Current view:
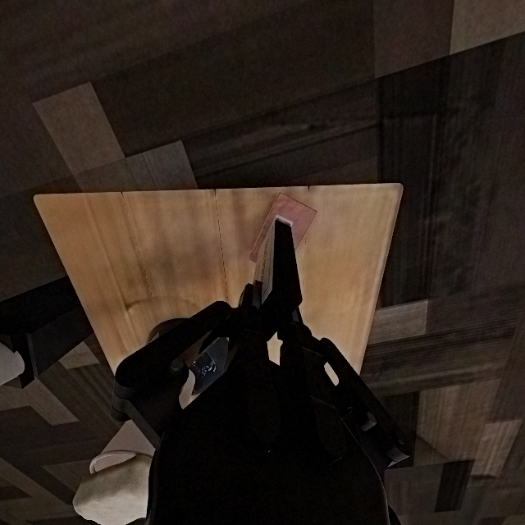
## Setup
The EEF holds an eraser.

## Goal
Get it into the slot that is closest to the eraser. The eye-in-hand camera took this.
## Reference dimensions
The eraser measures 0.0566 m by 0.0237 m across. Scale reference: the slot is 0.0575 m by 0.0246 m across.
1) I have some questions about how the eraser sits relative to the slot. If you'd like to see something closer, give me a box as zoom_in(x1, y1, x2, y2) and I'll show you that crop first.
zoom_in(210, 190, 360, 340)
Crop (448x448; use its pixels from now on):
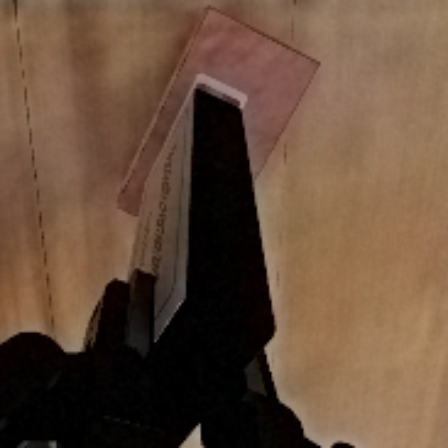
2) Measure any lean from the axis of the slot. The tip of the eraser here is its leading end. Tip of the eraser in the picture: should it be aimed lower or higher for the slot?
lower
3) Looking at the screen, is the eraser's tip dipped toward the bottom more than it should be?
No
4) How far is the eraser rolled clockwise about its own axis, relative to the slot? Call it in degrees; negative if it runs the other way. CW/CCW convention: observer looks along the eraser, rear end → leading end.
0
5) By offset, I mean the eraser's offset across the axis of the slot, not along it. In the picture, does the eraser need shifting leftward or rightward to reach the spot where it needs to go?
It needs shifting rightward.
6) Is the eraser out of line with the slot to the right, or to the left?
left
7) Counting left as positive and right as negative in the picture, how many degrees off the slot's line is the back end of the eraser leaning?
4°
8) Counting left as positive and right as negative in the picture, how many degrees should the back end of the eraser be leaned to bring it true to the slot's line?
-4°
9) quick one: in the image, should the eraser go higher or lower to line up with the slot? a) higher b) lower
b
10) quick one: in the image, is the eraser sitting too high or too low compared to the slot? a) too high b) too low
a
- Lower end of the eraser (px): (190, 149)
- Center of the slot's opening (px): (194, 143)
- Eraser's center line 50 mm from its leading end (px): (187, 206)
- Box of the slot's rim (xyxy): [149, 80, 241, 200]
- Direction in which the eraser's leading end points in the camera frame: [0.08, -0.55, 0.83]
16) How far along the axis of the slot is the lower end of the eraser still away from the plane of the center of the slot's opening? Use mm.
Can't tell exactly when looking along the axis: roughly 11 to 40 mm. A look from the side would help.
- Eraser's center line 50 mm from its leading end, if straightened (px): (197, 178)
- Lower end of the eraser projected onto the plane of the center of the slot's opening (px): (187, 137)
